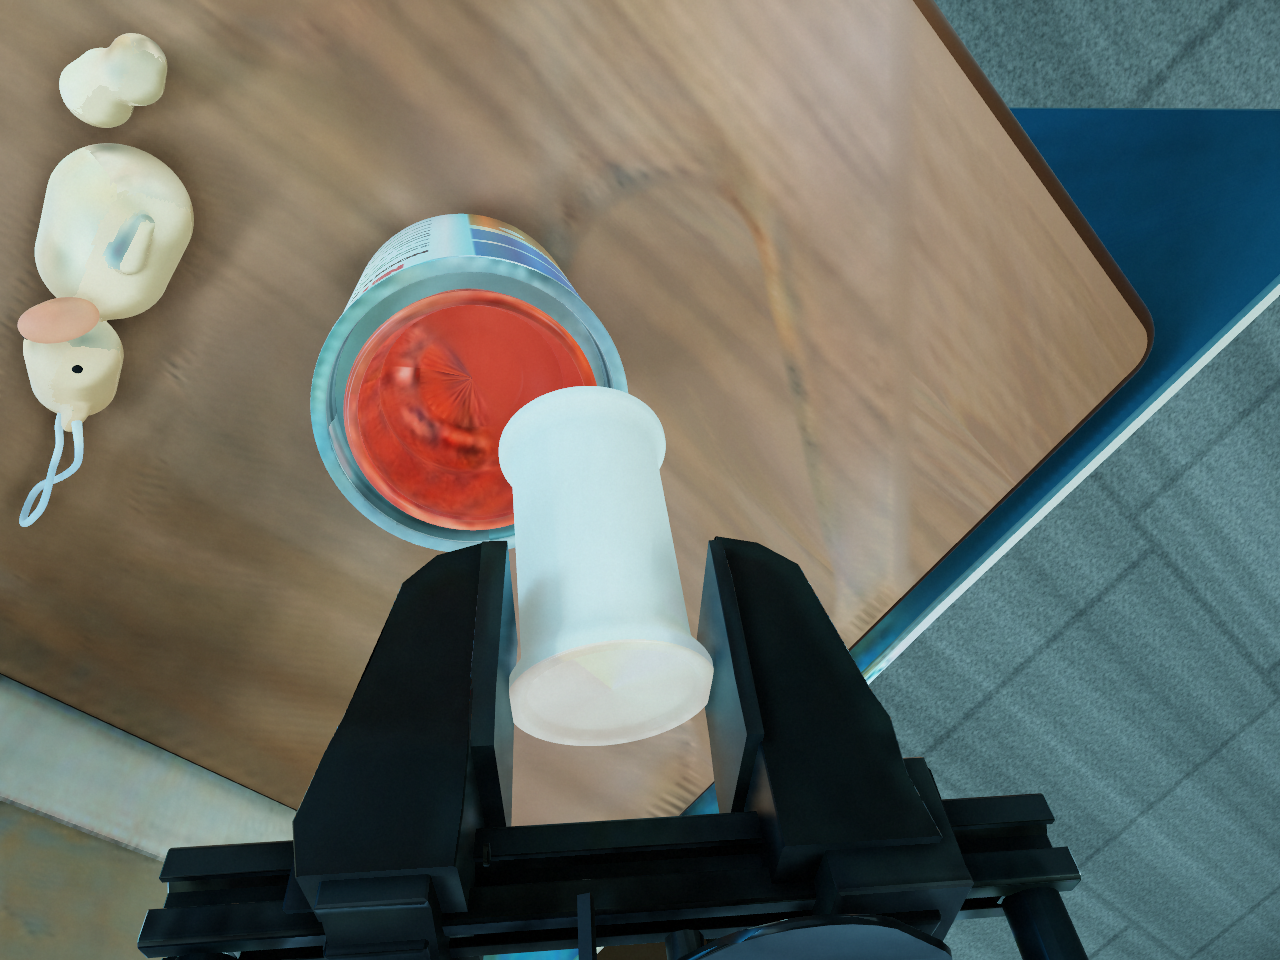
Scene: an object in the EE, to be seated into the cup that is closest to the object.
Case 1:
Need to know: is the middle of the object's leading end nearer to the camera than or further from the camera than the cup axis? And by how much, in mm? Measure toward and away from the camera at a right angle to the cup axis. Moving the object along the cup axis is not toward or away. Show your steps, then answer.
Leading end at x=582, y=446, cup at x=476, y=419
Gap along the axis ≈ 14.9 mm
Pushed straight in, it lands at x=571, y=418
Its miss has a component of 21.2 px further from the camera
Scale that way ≈ 4.96 px/mm
Offset = 21.2 / 4.96 = 4.3 mm
Final answer: 4.3 mm further
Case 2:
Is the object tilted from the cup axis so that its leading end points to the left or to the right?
Right
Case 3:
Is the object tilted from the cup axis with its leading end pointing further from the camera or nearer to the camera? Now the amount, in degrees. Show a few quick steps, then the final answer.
If it were straight, the object would be seen about 23° from end-on
It's seen about 45° from end-on
Its tail end leans 45 - 23 = 22° further from the camera, so its leading end points nearer to the camera
Final answer: 22° nearer
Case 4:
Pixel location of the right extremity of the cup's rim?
x=587, y=393
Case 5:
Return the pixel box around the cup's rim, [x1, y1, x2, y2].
[356, 306, 588, 521]
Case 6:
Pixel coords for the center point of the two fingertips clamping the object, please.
x=606, y=589
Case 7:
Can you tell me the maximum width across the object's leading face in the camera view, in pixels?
166
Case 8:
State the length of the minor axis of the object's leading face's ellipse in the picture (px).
116
